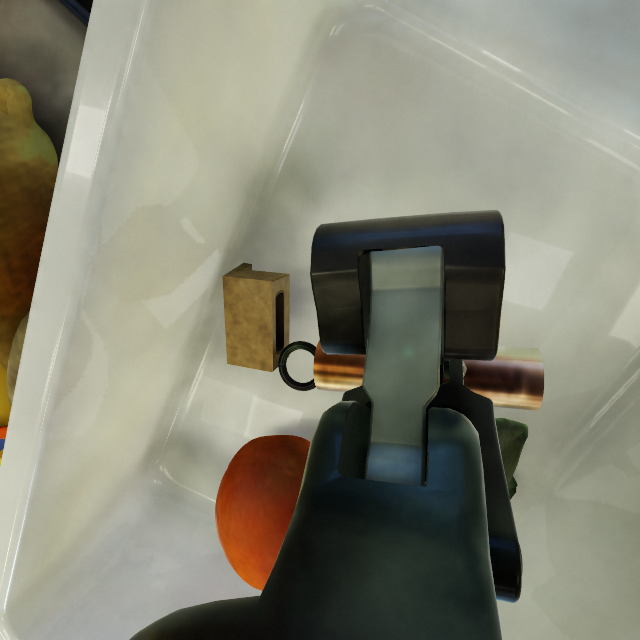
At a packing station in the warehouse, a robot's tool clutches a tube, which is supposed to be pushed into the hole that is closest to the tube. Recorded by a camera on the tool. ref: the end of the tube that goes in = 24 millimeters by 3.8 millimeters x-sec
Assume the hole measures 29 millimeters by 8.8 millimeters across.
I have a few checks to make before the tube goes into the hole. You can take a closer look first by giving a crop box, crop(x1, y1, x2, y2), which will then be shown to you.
crop(160, 250, 420, 510)
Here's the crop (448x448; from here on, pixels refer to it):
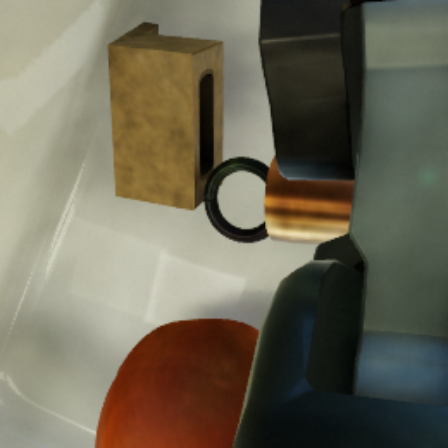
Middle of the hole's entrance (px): [206, 125]
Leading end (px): [203, 197]
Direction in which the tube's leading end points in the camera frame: [-0.95, -0.03, 0.31]

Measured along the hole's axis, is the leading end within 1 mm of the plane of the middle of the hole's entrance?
Yes
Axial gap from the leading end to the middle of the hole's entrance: 0.9 mm
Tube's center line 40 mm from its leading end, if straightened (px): [343, 222]
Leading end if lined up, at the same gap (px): [209, 125]

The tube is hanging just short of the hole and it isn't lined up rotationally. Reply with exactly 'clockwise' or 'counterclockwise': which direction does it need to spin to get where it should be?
counterclockwise

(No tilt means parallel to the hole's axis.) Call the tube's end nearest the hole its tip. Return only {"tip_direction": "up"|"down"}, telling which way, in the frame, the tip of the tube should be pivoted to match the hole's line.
{"tip_direction": "up"}

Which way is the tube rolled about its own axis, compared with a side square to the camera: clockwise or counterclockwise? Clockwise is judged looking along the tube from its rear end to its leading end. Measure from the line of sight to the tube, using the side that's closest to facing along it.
Counterclockwise

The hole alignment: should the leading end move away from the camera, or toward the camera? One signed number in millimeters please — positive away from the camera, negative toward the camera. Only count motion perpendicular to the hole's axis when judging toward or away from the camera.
-4.4

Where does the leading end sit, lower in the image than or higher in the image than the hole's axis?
Lower
